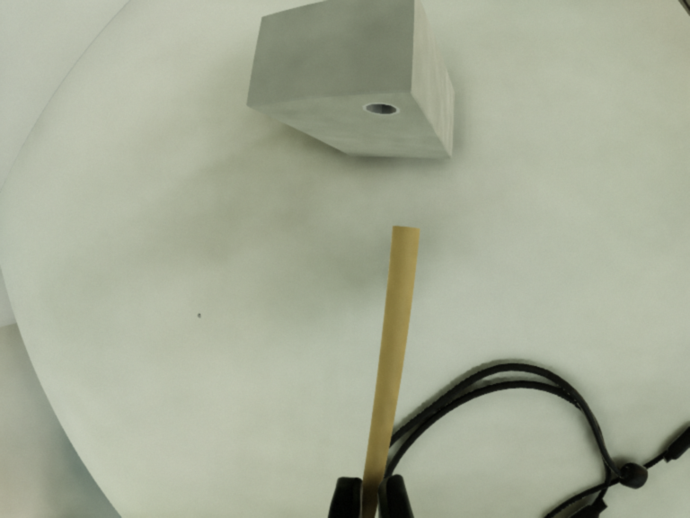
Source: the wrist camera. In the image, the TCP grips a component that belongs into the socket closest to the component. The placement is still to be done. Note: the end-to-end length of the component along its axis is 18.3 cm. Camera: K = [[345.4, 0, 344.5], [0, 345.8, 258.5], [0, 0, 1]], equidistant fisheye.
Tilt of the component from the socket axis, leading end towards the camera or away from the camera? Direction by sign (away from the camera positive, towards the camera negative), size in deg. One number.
3.3
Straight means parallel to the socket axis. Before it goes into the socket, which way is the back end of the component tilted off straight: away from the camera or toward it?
The back end is tilted 3.3° toward the camera.
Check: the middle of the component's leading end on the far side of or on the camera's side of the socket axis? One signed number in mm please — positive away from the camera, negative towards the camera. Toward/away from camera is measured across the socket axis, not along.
-1
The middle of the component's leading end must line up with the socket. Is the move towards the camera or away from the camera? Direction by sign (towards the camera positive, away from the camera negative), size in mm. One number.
-1
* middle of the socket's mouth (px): (381, 109)
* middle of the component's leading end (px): (406, 227)
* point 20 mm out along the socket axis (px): (374, 188)
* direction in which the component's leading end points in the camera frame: [0.09, -0.99, -0.05]
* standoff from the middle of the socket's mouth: 29 mm
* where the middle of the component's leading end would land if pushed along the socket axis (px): (415, 110)
